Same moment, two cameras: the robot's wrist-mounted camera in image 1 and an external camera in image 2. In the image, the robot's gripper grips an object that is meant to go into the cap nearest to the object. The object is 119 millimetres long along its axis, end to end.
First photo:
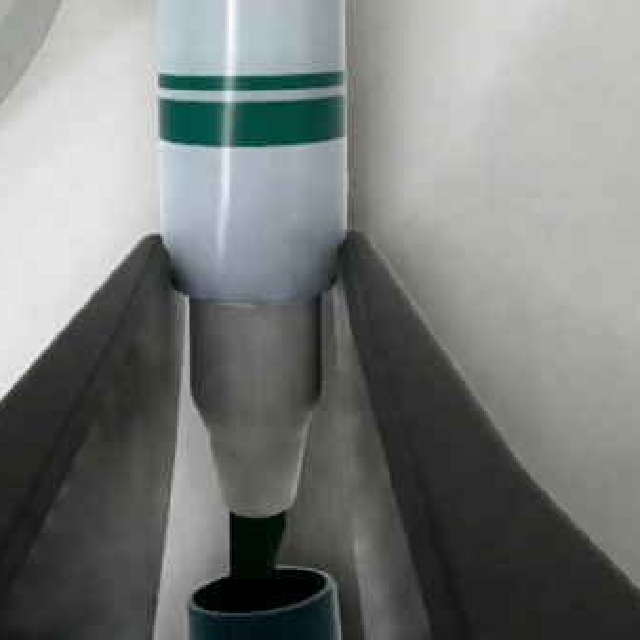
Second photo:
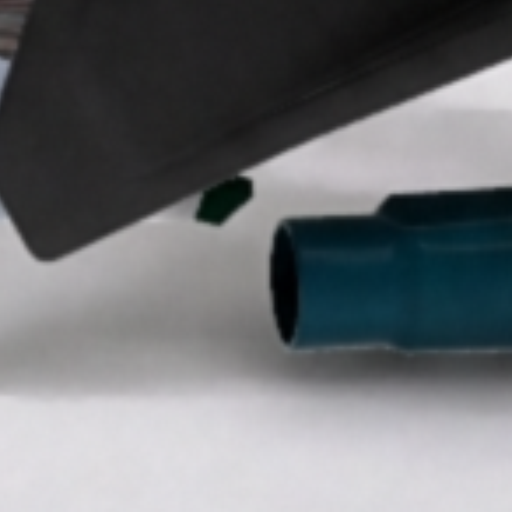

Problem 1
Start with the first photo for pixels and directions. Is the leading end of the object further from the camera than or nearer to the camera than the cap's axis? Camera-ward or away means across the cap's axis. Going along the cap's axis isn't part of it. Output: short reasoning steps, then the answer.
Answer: The first photo: leading end at x=255, y=568, cap at x=259, y=589
The second photo: leading end at x=248, y=199, cap at x=284, y=285
Let g be the gap along the axis, d the offset away from the first photo's camera, and s the offset to the right in the first photo
s ≈ -0.2 mm
In the first photo it looks 1.4 mm out along the axis: 0.97 g + 0.25 d = 1.4
In the second photo it looks -8.9 mm across the axis (down is positive): 0.97 d - 0.23 s = -8.9
Solving: g = 3.8 mm, d = -9.2 mm
Answer: Nearer
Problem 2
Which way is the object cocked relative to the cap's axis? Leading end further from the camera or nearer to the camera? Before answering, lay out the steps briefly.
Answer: If it were straight, the object would be seen about 77° from end-on
It's seen about 61° from end-on
Its rear end leans 77 - 61 = 16° nearer to the camera, so its leading end points further from the camera
Answer: Further
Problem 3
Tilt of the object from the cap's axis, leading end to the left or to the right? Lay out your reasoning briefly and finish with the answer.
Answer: Leading end at x=255, y=568
30 mm back along its center line: x=250, y=201
If it were straight, that would be at x=226, y=198
The difference has a component of 23.3 px to the right
At about 10.72 px/mm, that's 23.3 / 10.72 = 2.2 mm
Its rear end leans asin(2.2 / 30) = 4° that way, so its leading end points to the left
Answer: Left
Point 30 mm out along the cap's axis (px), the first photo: x=232, y=244
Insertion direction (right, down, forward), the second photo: [0.99, -0.05, 0.14]
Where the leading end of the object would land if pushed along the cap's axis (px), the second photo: x=284, y=198
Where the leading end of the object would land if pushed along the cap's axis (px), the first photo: x=259, y=624
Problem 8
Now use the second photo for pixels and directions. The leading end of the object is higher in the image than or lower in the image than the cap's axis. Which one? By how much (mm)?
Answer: 9.0 mm higher
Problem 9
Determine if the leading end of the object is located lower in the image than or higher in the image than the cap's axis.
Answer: Higher
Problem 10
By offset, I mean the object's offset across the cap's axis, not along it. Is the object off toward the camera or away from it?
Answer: toward
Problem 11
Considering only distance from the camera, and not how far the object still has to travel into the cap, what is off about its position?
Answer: It is too close to the camera
